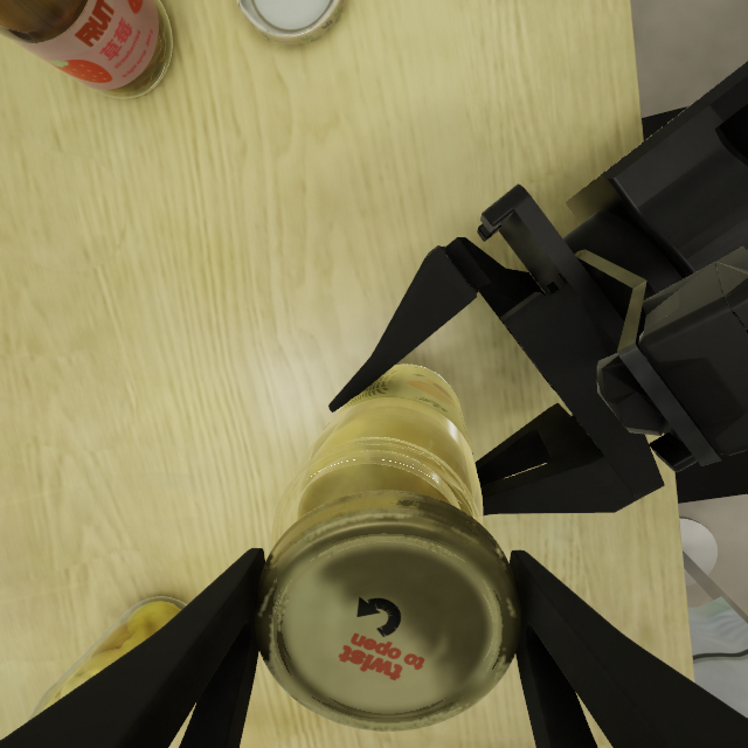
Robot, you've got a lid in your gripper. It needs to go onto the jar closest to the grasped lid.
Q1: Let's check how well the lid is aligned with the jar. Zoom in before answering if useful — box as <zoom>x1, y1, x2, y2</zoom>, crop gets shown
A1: <zoom>170, 298, 620, 748</zoom>
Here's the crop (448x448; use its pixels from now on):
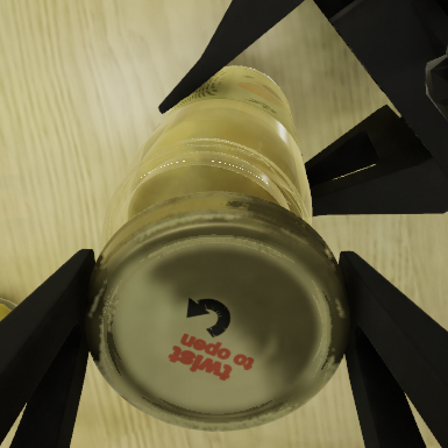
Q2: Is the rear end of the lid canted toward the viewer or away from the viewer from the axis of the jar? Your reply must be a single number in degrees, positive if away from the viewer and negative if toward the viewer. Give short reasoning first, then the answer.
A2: Leading end at (216, 303)
10 mm back along its center line: (216, 340)
If it were straight, that would be at (211, 335)
The difference has a component of 3.9 px away from the viewer
At about 4.43 px/mm, that's 3.9 / 4.43 = 0.9 mm
Its rear end leans asin(0.9 / 10) = 5° that way, so its leading end points toward the viewer
=> 5
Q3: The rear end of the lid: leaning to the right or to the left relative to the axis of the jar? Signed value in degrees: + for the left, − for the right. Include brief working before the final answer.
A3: Leading end at (216, 303)
10 mm back along its center line: (216, 340)
If it were straight, that would be at (211, 335)
The difference has a component of 6.5 px to the right
At about 5.04 px/mm, that's 6.5 / 5.04 = 1.3 mm
Its rear end leans asin(1.3 / 10) = 7° that way, so its leading end points to the left
=> -7
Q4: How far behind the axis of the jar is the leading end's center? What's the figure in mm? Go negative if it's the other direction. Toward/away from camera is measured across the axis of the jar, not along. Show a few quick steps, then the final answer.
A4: Leading end at (216, 303), jar at (202, 258)
Gap along the axis ≈ 7.0 mm
Pushed straight on, it lands at (219, 284)
Its miss has a component of 21.8 px away from the viewer
Scale that way ≈ 3.87 px/mm
Offset = 21.8 / 3.87 = 5.6 mm
=> 5.6
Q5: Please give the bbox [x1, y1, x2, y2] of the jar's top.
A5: [98, 155, 312, 354]
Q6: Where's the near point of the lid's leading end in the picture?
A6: (240, 191)
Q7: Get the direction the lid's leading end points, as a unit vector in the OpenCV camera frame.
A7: [0.01, -0.26, 0.96]
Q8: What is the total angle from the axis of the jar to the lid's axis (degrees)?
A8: 9
